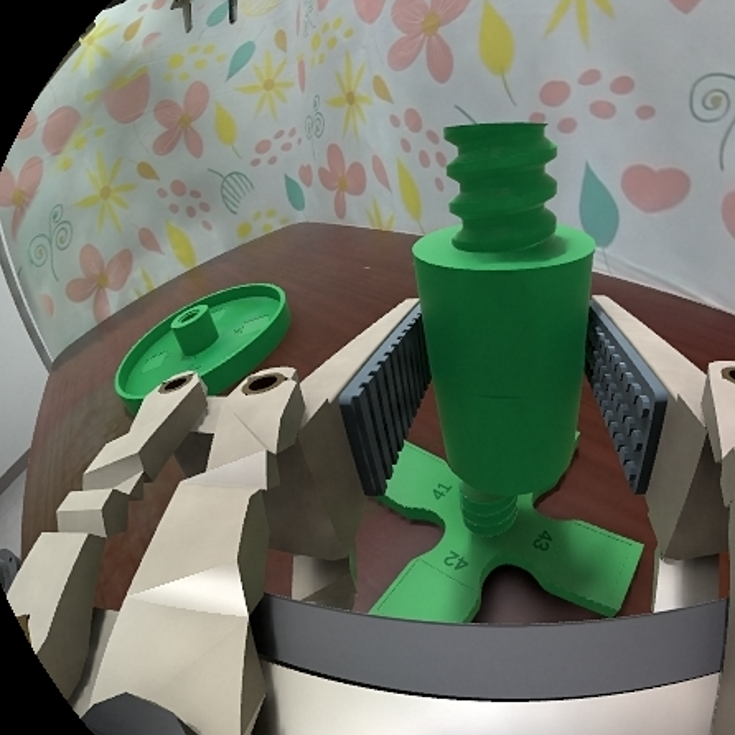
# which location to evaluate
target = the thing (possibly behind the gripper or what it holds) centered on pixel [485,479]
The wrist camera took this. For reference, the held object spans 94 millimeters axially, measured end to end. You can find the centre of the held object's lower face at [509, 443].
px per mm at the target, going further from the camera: 2.1
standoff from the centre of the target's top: 22.9 mm
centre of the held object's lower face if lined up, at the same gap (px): [482, 439]
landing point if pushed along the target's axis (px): [509, 484]
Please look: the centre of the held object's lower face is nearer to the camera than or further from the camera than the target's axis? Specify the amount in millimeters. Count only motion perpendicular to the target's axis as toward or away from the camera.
nearer, 2.7 mm
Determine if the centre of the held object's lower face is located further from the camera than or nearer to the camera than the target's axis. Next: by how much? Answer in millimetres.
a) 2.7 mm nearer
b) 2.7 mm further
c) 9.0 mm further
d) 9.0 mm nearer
a
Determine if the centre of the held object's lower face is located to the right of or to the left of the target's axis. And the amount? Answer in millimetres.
right, 8.9 mm
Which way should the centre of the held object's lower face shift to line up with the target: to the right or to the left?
left
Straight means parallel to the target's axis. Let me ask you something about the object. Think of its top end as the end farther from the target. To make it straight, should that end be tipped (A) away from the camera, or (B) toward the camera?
B
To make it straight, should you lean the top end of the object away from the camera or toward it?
toward
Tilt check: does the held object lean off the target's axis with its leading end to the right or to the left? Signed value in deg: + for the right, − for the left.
0.8
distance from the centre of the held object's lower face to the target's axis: 9.3 mm
